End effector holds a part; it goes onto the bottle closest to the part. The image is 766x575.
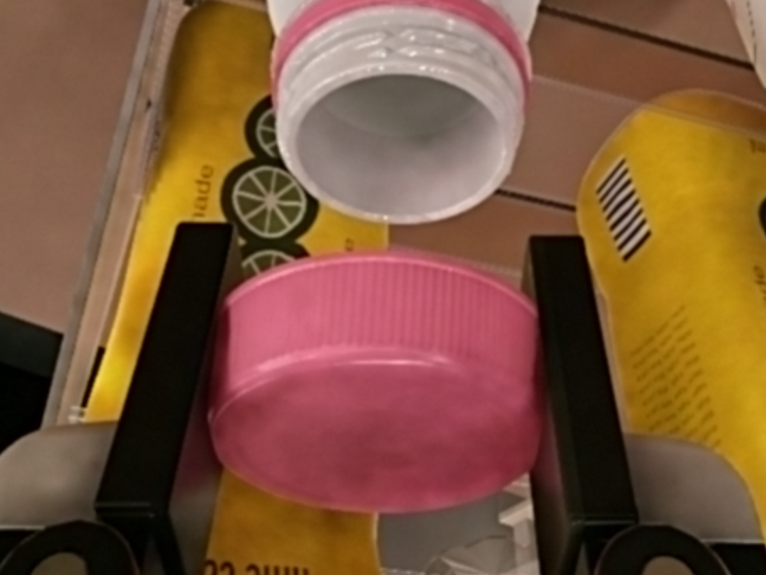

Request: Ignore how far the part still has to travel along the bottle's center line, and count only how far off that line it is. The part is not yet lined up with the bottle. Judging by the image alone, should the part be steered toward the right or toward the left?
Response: Toward the right

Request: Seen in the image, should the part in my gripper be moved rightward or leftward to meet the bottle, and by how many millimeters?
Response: Rightward, 1.8 mm
